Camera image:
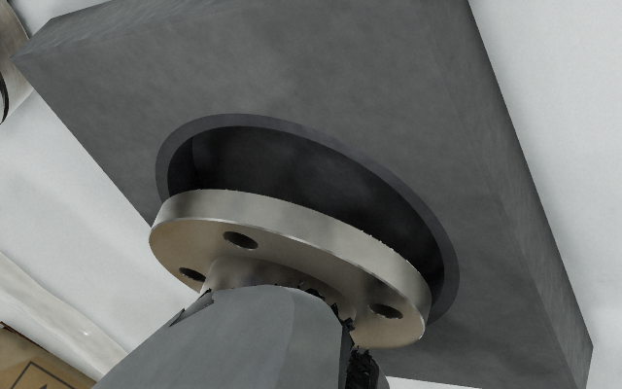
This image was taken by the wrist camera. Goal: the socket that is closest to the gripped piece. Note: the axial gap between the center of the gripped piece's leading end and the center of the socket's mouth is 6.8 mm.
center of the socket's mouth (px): [299, 238]
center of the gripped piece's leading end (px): [292, 264]
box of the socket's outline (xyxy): [167, 126, 443, 326]
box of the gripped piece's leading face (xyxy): [160, 188, 432, 322]
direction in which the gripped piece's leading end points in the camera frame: [0.31, -0.85, 0.44]
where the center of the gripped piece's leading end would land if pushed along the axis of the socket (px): [306, 238]
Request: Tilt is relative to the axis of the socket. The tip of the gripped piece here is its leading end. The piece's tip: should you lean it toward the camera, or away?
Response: away
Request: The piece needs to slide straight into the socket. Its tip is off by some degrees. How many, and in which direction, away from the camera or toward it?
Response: 10 degrees, toward the camera.
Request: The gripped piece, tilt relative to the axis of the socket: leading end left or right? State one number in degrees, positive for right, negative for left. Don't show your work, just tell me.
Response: -7
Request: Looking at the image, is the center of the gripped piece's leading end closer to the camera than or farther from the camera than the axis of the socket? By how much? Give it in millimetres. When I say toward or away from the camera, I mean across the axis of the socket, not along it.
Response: 1 mm closer
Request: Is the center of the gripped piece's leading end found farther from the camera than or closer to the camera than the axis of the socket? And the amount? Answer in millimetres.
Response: 1 mm closer
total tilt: 12°
